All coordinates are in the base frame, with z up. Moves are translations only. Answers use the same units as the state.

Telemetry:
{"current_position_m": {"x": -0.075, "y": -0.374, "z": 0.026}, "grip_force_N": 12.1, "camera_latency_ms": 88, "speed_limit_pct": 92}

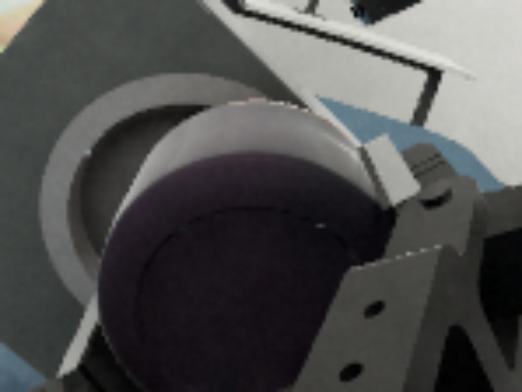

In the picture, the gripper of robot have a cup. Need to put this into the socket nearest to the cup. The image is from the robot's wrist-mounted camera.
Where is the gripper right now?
{"x": -0.075, "y": -0.374, "z": 0.026}
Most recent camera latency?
88 ms
